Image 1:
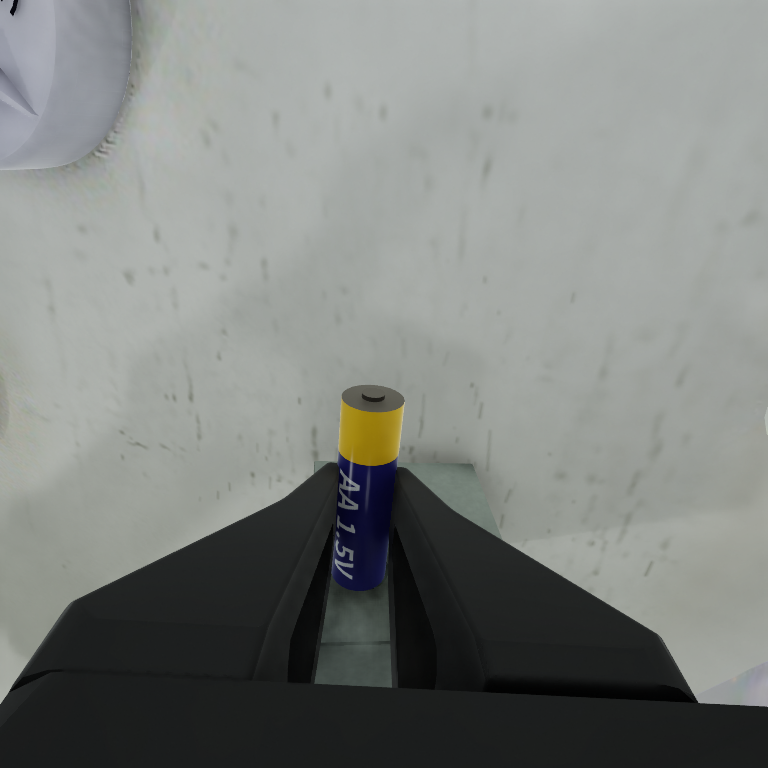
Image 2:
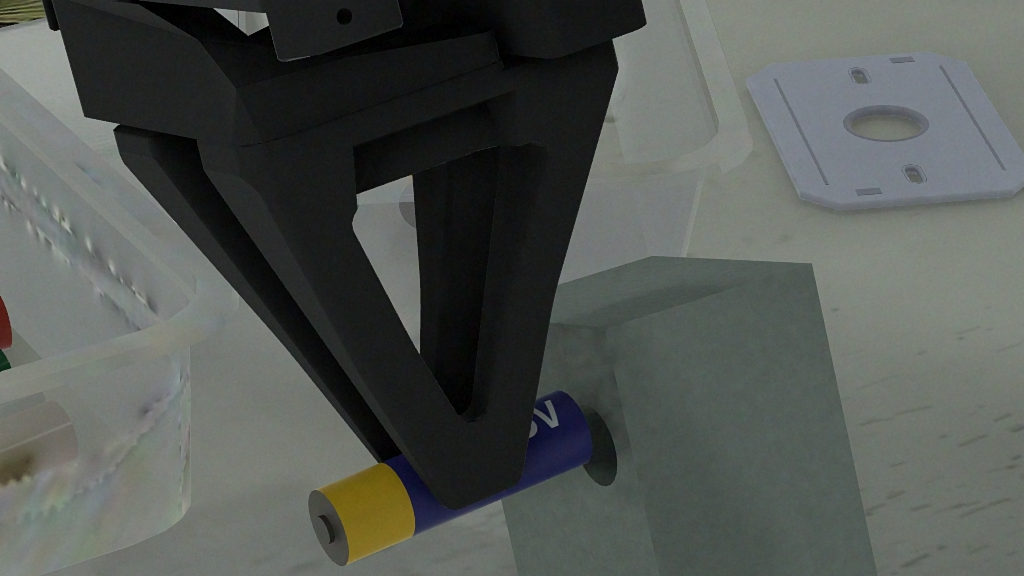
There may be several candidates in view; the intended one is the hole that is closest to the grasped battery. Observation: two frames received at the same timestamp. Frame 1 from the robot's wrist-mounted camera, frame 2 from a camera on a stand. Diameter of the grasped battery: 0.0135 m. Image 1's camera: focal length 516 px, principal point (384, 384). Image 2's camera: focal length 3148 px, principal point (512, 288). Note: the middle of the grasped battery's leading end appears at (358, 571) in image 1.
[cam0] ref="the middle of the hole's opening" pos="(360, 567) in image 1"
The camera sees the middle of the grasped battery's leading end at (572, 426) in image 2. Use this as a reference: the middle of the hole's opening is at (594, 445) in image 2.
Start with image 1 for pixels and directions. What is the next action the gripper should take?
Tilt the grasped battery's back end 4 degrees toward the viewer, pivoting on its leading end. Move the grasped battery 1 mm to the right and 5 mm away from the viewer. Then push it straight in.
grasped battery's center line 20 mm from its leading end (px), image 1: (363, 506)
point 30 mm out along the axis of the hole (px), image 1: (369, 477)
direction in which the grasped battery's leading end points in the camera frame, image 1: [-0.09, 0.91, 0.40]
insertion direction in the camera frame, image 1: [-0.09, 0.88, 0.47]
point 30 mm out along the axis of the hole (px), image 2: (444, 495)
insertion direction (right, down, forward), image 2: [0.86, -0.26, 0.44]
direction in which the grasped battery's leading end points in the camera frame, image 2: [0.84, -0.33, 0.42]
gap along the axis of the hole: 4 mm
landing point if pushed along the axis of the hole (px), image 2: (592, 420)
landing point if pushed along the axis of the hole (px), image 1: (357, 582)
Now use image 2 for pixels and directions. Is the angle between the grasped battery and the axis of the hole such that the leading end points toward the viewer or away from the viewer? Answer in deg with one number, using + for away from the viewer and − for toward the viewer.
-1
